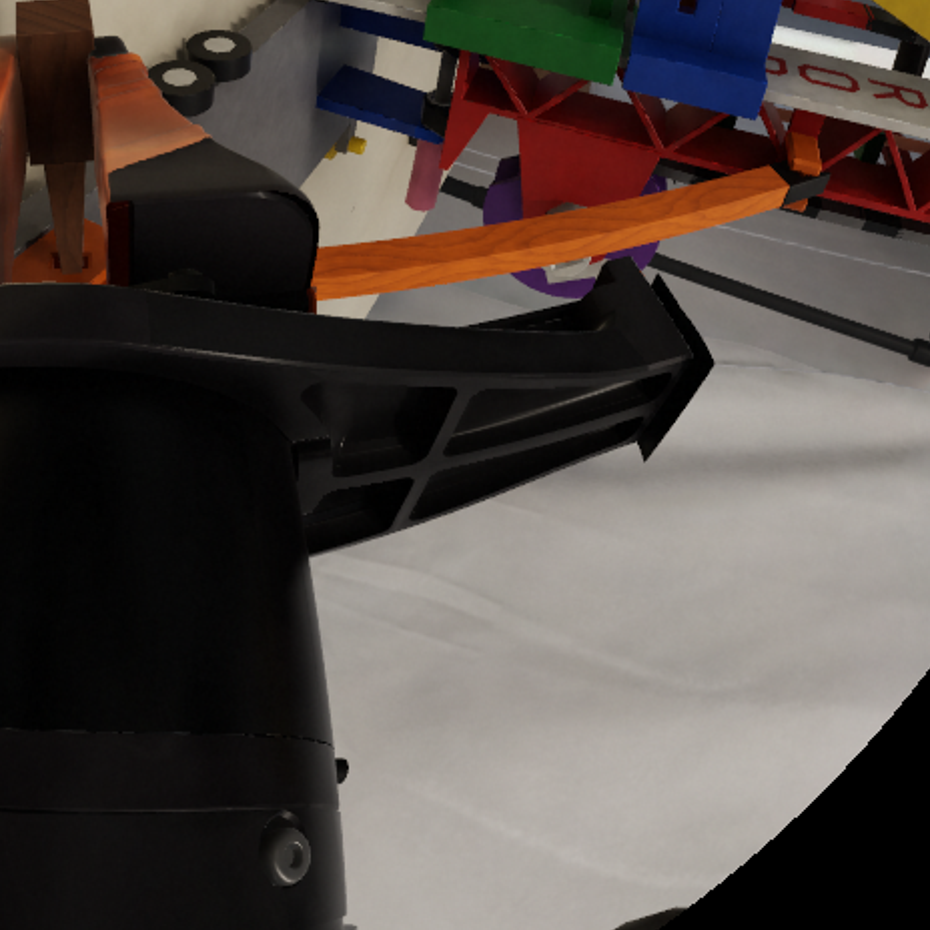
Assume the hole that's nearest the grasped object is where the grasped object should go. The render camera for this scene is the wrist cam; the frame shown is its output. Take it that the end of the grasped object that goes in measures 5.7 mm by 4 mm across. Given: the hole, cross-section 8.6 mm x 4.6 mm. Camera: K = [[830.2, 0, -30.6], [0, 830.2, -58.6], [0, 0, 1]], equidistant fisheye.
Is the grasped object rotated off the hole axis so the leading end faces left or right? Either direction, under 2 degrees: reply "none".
none

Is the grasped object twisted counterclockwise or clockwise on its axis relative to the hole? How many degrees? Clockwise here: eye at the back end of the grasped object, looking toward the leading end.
Unclear from this view: probably between 19.0 degrees clockwise and 11.0 degrees counterclockwise. A closer look or another angle would help.

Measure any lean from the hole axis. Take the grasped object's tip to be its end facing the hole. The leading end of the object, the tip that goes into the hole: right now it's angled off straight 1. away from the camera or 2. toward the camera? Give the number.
1

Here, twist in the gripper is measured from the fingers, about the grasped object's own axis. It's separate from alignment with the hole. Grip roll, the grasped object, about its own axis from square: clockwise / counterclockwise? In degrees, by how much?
Can't tell exactly from this view: probably between 10.0 degrees clockwise and 20.0 degrees counterclockwise. I'd look again from closer, or from another side.

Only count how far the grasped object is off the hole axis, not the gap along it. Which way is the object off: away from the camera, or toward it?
toward

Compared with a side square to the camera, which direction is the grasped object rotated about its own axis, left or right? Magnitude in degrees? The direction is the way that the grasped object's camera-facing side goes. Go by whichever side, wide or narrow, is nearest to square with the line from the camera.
Unclear from this view: somewhere between 19.0 degrees left and 12.0 degrees right. I'd look again from closer, or from another side.
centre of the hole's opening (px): (70, 260)
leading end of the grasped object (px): (71, 268)
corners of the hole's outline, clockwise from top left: (52, 254), (89, 253), (89, 266), (52, 267)
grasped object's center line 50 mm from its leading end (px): (60, 107)
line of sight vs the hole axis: 47.3 degrees
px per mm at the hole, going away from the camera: 2.7
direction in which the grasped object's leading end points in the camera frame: [0.12, 0.88, 0.45]
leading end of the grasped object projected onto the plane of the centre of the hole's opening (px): (71, 271)
